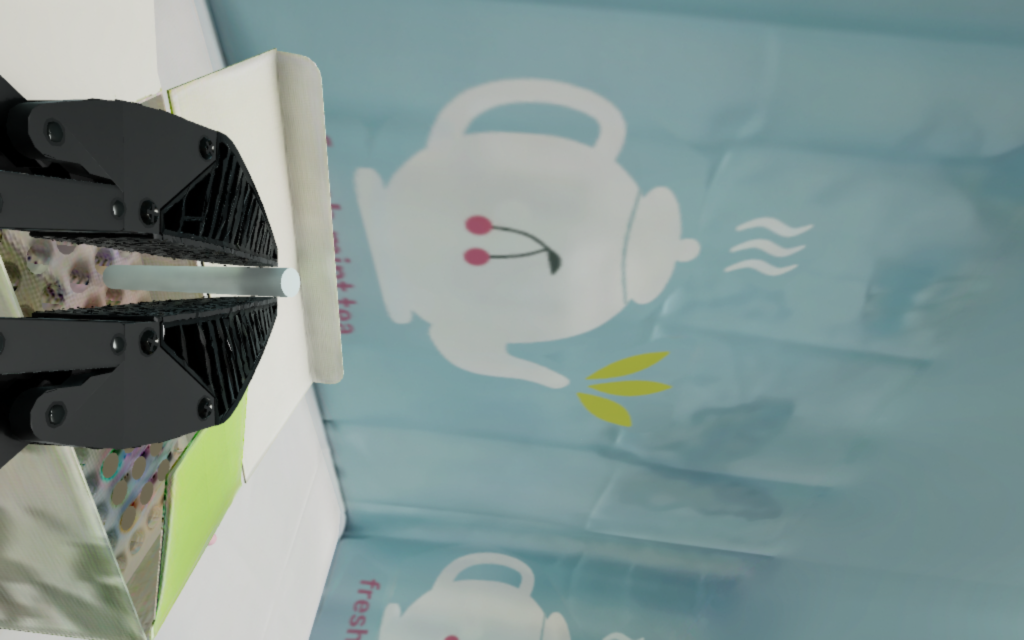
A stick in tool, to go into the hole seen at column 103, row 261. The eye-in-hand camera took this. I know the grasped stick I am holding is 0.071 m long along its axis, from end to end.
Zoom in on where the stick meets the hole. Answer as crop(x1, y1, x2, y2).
crop(80, 200, 230, 350)
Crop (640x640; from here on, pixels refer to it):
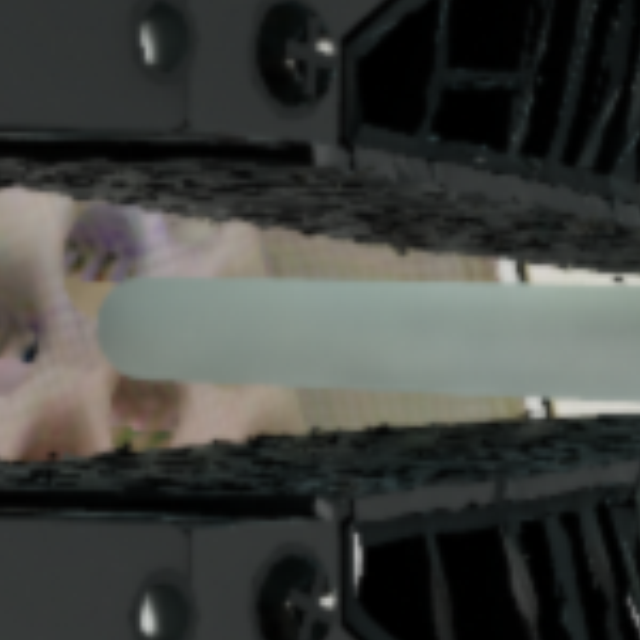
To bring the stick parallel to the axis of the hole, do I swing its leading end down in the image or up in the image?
up
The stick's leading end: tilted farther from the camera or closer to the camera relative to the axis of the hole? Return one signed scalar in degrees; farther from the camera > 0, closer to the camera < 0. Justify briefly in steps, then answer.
If it were straight, the stick would be seen about 57° from end-on
It's seen about 39° from end-on
Its back end leans 57 - 39 = 18° closer to the camera, so its leading end points farther from the camera
Answer: 18
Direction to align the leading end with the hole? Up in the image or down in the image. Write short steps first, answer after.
Leading end at [139, 328], hole at [100, 261]
Gap along the axis ≈ 3.7 mm
Pushed straight in, it lands at [91, 323]
Its miss has a component of 61.9 px down in the image
Scale that way ≈ 13.03 px/mm
Offset = 61.9 / 13.03 = 4.8 mm
Answer: up
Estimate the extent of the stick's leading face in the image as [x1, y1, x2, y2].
[91, 277, 184, 379]
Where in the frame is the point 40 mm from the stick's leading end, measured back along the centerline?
[547, 341]
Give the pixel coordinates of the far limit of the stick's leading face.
[185, 331]
